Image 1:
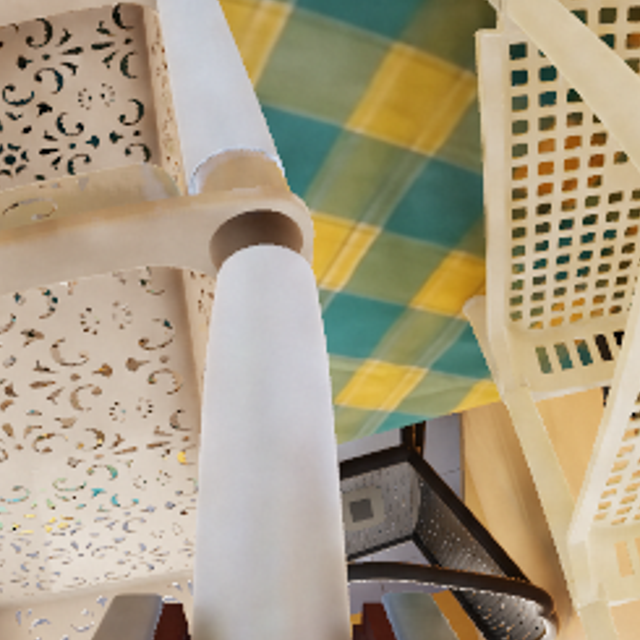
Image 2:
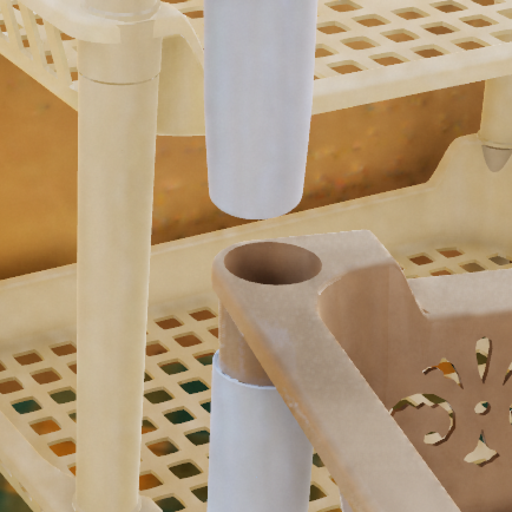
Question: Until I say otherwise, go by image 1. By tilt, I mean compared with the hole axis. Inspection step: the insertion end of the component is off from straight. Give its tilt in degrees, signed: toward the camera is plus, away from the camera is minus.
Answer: -6.1°

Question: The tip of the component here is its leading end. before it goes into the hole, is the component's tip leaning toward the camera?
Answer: no

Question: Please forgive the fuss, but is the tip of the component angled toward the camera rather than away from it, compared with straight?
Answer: No

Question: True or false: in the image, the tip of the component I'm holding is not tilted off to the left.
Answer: True

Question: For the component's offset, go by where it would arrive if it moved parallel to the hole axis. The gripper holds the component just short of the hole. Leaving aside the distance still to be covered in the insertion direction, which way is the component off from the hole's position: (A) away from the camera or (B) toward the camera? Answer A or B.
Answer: B

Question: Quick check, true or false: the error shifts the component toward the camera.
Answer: True
